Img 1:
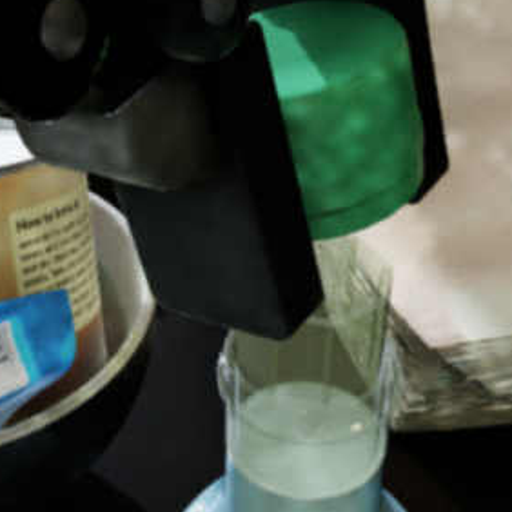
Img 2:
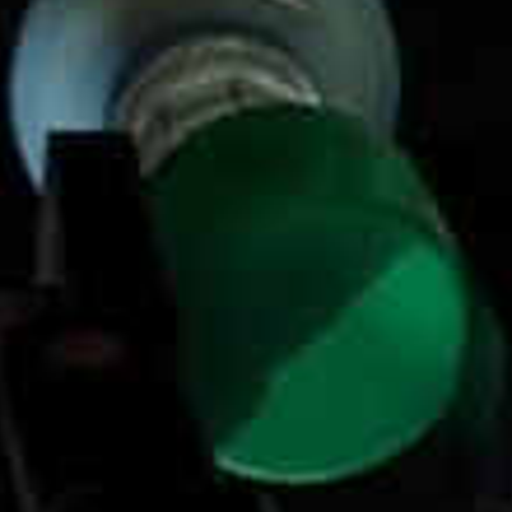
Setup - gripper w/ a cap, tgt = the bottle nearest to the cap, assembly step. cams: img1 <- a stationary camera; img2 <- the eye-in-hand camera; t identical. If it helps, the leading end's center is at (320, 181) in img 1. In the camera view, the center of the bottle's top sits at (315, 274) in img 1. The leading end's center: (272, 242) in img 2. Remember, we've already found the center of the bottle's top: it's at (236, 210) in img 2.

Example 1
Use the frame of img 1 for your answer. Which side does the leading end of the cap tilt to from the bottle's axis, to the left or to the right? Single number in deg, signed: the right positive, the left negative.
+12

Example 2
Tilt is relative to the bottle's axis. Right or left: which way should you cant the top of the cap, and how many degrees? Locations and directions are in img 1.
Right, 12 degrees

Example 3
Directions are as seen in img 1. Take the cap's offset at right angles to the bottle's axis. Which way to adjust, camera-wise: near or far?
Far.

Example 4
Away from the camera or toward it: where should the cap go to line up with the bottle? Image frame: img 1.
Away from it
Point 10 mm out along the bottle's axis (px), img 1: (319, 212)
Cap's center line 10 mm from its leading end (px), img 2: (293, 296)
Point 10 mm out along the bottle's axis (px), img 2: (243, 236)
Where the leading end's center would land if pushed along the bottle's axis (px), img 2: (258, 200)
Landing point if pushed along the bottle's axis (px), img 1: (314, 284)

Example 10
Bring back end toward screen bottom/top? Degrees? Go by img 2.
Toward screen top, 11°

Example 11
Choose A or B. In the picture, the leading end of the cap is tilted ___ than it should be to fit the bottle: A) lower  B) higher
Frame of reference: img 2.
B

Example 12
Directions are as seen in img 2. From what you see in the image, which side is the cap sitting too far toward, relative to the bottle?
The right

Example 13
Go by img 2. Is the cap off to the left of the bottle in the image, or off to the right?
It's off to the right.
